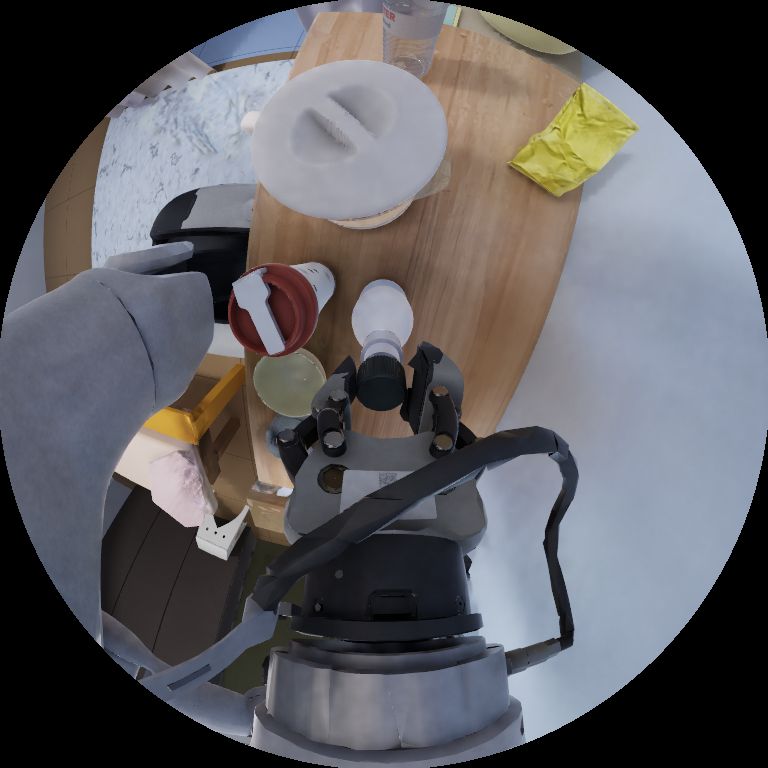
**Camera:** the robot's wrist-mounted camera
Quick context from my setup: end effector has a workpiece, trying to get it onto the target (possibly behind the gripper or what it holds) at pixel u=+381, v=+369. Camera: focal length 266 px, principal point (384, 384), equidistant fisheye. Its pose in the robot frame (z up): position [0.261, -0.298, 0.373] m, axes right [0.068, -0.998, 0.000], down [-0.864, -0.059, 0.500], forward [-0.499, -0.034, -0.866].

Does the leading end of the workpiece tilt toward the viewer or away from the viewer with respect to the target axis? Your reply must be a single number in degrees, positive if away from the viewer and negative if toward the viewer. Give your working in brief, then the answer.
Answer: Leading end at (381, 374)
10 mm back along its center line: (381, 384)
If it were straight, that would be at (381, 382)
The difference has a component of 2.7 px away from the viewer
At about 1.39 px/mm, that's 2.7 / 1.39 = 1.9 mm
Its rear end leans asin(1.9 / 10) = 11° that way, so its leading end points toward the viewer
Final answer: -11
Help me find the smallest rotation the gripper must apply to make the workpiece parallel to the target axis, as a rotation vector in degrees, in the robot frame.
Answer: [-1, 11, 0]
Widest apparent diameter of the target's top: 38 px
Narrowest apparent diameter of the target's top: 34 px
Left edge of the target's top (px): (362, 369)
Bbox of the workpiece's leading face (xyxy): [357, 354, 405, 392]
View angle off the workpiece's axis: 39 deg
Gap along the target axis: 8.0 mm
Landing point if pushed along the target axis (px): (381, 369)
